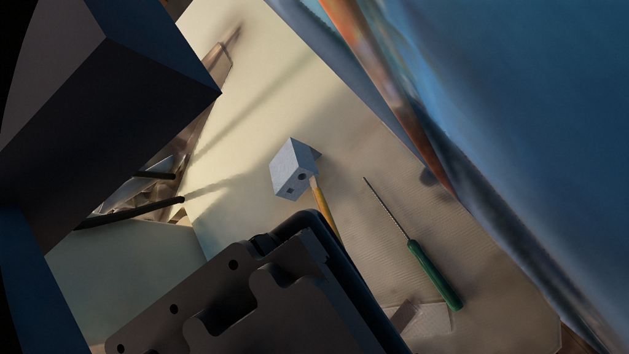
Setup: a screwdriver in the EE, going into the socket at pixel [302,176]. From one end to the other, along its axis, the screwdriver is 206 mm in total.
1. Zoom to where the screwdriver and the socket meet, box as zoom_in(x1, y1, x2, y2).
zoom_in(250, 130, 350, 230)
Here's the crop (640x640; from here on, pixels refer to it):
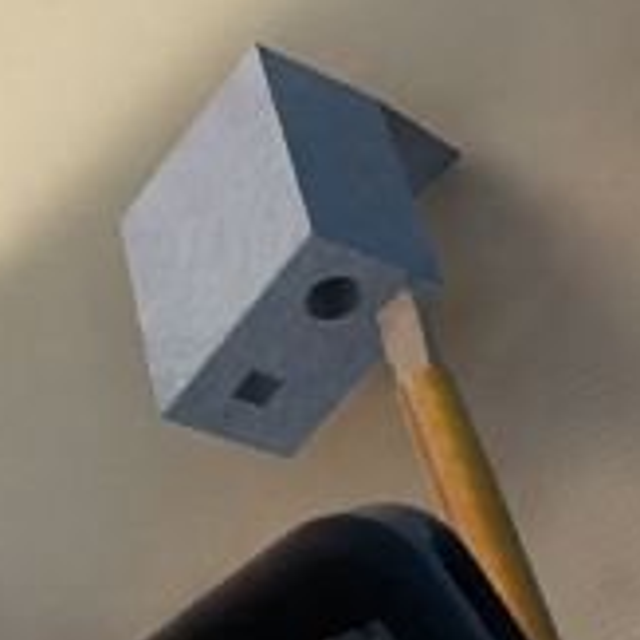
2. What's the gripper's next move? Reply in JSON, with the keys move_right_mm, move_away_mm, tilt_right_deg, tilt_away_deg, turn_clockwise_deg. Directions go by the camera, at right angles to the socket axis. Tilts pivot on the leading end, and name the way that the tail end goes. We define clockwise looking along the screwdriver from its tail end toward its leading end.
{"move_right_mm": -7.0, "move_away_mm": -1.7, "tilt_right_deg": -4, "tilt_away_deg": 0, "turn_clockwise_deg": 0}
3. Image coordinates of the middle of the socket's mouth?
(334, 298)
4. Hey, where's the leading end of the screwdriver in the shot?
(394, 301)
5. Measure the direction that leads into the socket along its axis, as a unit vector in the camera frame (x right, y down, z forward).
[-0.23, -0.67, 0.70]
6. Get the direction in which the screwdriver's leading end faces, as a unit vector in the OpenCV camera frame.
[-0.29, -0.65, 0.70]
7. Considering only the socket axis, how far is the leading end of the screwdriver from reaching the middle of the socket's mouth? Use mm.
2.1 mm
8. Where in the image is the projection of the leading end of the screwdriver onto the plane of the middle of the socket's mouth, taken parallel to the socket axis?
(390, 290)
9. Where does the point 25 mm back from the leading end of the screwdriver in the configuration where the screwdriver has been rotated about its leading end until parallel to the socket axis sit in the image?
(442, 447)
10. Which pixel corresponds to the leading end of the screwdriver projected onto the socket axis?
(337, 309)
